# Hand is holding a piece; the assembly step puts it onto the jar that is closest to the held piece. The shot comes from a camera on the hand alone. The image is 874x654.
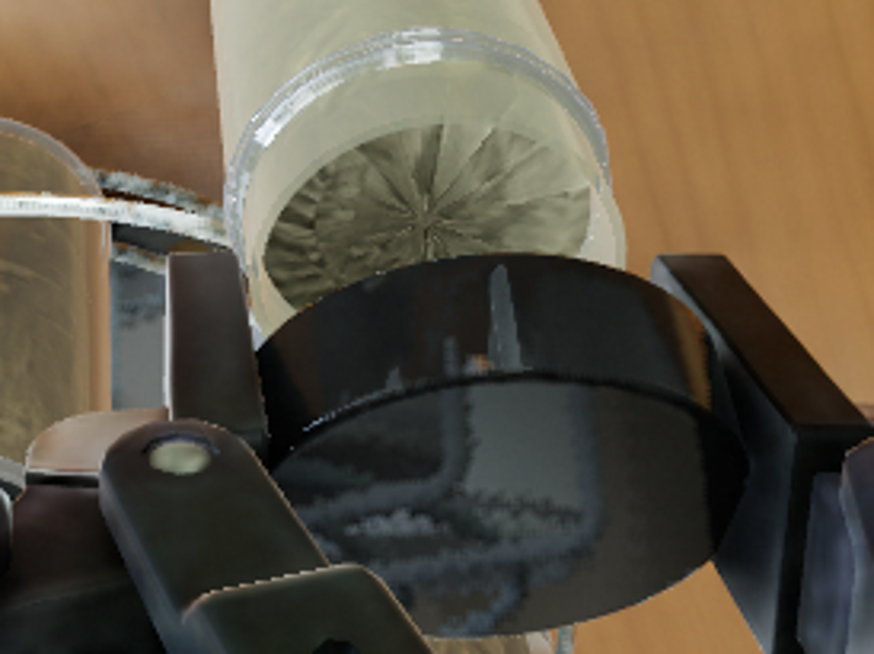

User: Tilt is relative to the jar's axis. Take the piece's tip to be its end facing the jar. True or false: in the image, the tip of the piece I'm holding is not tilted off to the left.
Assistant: True

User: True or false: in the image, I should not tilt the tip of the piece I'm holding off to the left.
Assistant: False

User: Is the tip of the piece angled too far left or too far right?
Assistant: Too far right

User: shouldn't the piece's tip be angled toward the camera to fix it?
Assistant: no

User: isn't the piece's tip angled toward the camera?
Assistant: yes

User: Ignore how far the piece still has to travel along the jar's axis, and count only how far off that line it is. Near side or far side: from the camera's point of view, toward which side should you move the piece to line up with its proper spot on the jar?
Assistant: Far side
